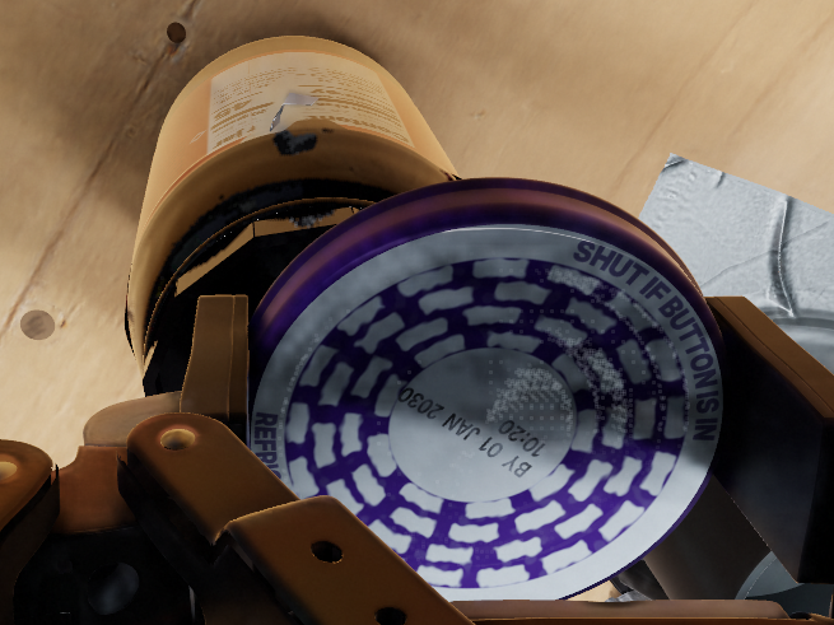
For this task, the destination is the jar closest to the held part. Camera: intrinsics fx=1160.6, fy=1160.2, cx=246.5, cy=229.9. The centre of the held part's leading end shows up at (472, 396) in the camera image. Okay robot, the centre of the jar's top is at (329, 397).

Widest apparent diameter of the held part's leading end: 487 px
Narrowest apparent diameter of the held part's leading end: 399 px
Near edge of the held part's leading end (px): (417, 185)
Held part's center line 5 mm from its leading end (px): (479, 417)
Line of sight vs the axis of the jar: 28.5°
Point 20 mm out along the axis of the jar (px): (340, 463)
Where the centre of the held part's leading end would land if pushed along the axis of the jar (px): (442, 326)
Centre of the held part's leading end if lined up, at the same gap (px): (343, 475)
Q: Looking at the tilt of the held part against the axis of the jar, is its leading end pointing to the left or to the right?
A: Right
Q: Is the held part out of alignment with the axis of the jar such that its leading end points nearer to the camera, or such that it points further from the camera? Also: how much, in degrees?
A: Nearer, 5.4°
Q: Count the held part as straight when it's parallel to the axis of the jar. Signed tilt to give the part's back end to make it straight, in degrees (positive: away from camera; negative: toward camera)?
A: -5.4°
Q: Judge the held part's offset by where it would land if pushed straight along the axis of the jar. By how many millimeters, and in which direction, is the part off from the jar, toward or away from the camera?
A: 7 mm toward the camera
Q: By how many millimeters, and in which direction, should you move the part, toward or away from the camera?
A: 7 mm away from the camera
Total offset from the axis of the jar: 22 mm
